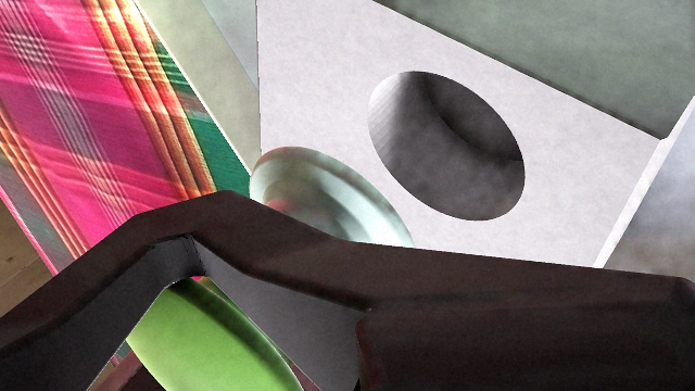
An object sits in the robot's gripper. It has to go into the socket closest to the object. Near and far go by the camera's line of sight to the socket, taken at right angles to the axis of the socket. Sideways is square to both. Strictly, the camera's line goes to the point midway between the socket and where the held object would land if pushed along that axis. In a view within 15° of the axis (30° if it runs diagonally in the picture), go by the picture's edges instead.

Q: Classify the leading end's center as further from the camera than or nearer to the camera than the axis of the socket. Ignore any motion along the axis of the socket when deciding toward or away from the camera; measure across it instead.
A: Nearer

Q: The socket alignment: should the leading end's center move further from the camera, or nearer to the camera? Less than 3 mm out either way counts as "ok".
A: Further

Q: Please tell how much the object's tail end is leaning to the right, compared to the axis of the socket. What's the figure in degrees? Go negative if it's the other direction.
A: 0.2
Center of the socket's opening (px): (441, 149)
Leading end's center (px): (335, 226)
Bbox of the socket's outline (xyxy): [367, 71, 525, 220]
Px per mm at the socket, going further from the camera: 3.6
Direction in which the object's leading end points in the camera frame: [0.57, -0.60, 0.55]
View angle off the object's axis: 58.7°
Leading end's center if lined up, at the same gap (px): (340, 263)
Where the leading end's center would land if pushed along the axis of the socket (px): (442, 113)
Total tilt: 0.4°
